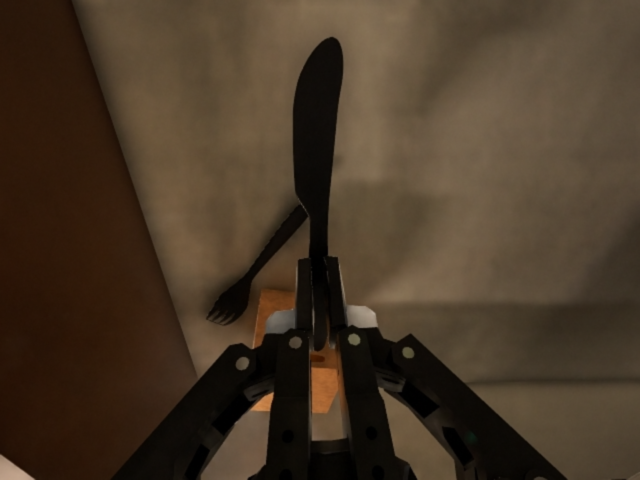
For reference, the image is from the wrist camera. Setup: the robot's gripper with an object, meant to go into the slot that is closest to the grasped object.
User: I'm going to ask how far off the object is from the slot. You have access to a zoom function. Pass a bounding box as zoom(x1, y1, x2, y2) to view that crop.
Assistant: zoom(280, 290, 380, 390)
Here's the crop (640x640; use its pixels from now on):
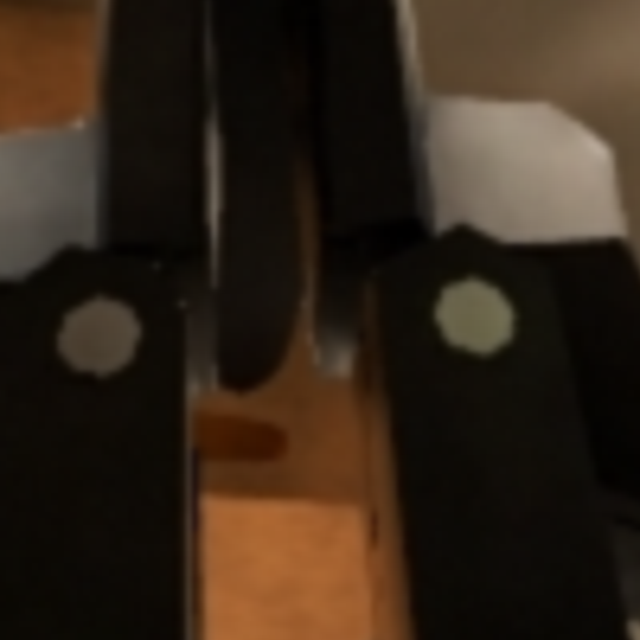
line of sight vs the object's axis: 36 degrees
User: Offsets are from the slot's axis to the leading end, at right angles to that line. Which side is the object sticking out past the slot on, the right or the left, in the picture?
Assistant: right
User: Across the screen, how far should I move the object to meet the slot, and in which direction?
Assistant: 1.0 mm to the left
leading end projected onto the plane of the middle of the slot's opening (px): (233, 406)
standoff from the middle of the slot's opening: 3.6 mm
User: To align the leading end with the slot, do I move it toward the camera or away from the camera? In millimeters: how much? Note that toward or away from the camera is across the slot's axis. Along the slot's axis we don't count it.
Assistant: 4.1 mm toward
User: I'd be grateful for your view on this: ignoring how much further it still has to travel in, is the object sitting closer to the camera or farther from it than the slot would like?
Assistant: farther
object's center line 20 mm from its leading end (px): (240, 245)
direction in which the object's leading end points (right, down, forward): [0.00, 0.83, 0.56]
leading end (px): (241, 383)
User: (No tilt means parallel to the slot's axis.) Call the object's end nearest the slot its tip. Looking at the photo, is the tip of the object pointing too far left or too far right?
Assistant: It's pointing too far right.
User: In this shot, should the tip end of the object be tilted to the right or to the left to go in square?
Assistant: It should be tilted to the left.
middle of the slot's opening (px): (211, 436)
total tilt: 13 degrees
